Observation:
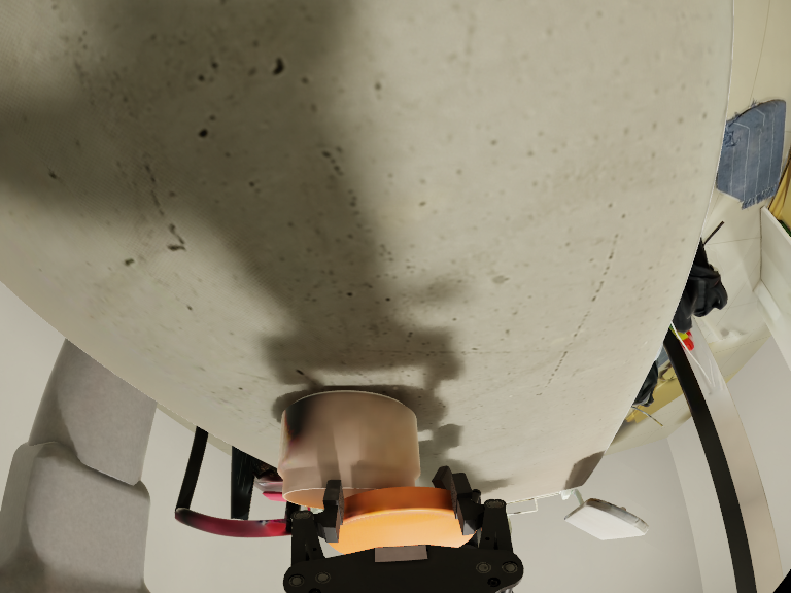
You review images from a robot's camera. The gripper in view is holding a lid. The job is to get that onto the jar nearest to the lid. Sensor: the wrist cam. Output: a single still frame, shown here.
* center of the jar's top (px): (349,500)
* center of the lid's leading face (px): (400,520)
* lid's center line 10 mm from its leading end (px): (401,534)
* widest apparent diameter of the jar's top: 134 px
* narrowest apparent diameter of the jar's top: 23 px
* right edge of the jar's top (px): (416,499)
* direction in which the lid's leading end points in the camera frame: [-0.06, -0.55, 0.83]
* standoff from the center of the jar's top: 13.7 mm
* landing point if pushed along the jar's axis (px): (399,499)
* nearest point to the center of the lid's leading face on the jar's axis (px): (349,521)
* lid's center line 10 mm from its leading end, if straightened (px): (401,535)
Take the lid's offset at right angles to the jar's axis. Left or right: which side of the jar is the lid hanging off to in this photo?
right
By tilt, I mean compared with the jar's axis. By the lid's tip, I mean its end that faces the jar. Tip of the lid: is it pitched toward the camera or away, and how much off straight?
Away, 16°
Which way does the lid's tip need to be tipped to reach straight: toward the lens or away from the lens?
Toward the lens, by 16°.
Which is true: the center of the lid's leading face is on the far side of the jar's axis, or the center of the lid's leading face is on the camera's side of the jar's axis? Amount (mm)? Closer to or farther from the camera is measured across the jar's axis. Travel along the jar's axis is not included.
Can't tell exactly from this view: probably between 11.0 mm to the camera's side and 4.0 mm to the far side. I'd look again from closer, or from another side.
